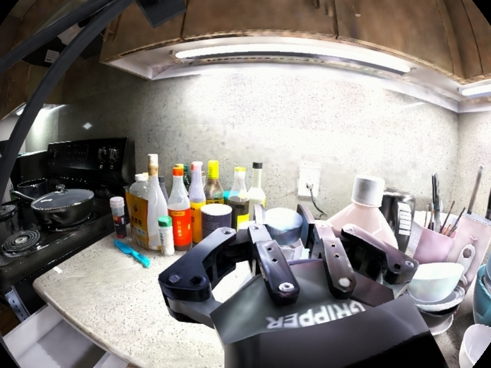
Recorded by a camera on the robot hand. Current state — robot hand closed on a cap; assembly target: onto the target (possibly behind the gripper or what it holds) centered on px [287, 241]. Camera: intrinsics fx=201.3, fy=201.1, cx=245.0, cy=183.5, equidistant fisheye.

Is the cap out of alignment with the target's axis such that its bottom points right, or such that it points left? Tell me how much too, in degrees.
left, 0.9 degrees
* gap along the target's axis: 7.4 mm
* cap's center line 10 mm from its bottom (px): (282, 222)
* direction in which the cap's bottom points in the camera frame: [-0.02, 0.92, 0.40]
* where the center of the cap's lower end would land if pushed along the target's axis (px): (279, 240)

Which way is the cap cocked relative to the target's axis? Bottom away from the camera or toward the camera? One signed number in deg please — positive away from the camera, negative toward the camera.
11.5
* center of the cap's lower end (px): (280, 232)
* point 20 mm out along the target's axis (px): (290, 219)
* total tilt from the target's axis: 11.6 degrees
